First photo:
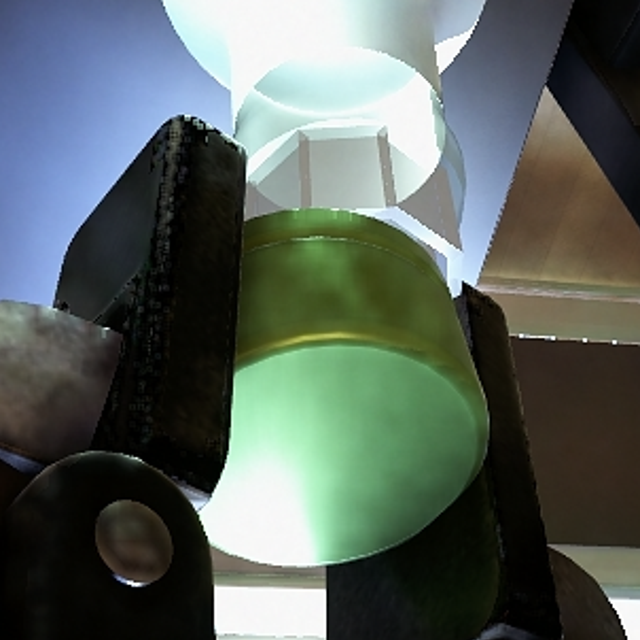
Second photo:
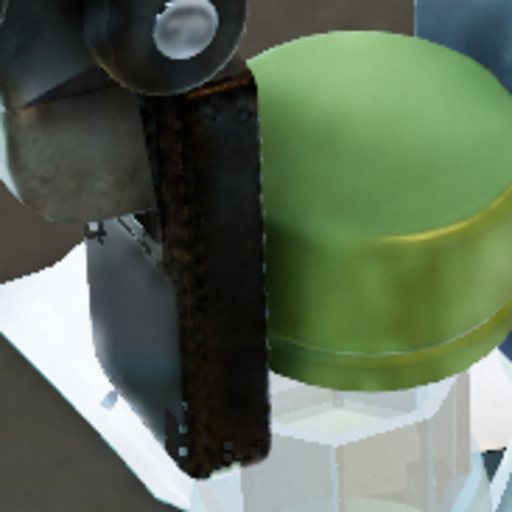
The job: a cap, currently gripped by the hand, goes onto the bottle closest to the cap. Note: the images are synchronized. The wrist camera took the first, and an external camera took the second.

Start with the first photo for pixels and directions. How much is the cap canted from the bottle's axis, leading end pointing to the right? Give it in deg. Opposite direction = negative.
-4.6
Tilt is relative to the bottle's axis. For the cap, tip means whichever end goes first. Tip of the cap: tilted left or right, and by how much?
Left by 4.6°
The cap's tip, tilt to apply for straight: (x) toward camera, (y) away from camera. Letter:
x
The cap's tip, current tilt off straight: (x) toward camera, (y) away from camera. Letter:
y
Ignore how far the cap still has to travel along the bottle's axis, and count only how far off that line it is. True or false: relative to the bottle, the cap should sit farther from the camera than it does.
True
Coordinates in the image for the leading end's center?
(304, 333)
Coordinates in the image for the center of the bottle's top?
(352, 292)
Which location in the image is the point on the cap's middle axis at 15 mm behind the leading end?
(323, 454)
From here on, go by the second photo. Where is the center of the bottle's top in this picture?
(334, 361)
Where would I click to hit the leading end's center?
(360, 278)
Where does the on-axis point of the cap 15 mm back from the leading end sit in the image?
(370, 139)
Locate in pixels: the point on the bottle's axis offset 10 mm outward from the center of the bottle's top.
(329, 262)
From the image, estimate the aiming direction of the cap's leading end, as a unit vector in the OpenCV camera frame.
[-0.09, 0.75, 0.65]
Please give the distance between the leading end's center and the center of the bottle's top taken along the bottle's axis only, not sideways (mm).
5.5 mm
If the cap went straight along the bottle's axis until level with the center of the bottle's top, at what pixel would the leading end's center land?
(362, 331)
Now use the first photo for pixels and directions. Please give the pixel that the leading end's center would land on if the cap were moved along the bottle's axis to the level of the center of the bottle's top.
(303, 290)
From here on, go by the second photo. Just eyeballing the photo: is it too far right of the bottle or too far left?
It's too far right.
